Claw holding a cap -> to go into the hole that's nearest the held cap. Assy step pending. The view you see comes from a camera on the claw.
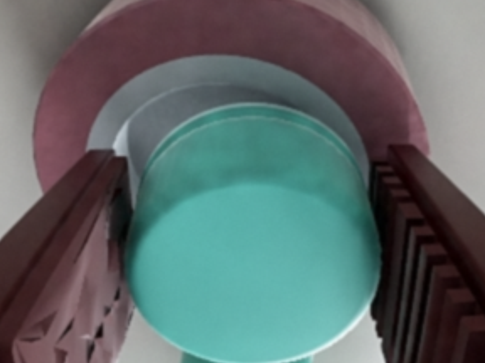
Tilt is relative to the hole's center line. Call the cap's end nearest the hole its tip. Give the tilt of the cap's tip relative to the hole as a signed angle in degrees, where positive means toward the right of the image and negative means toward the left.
-4°
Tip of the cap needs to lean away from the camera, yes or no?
No
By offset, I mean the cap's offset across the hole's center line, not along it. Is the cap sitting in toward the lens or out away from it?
in
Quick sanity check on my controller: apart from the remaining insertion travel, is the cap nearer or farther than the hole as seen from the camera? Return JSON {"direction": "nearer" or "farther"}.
{"direction": "nearer"}
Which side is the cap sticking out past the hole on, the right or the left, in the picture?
right
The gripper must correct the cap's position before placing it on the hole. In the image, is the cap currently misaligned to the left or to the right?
To the right
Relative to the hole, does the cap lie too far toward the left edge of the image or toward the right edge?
It lies too far toward the right edge.
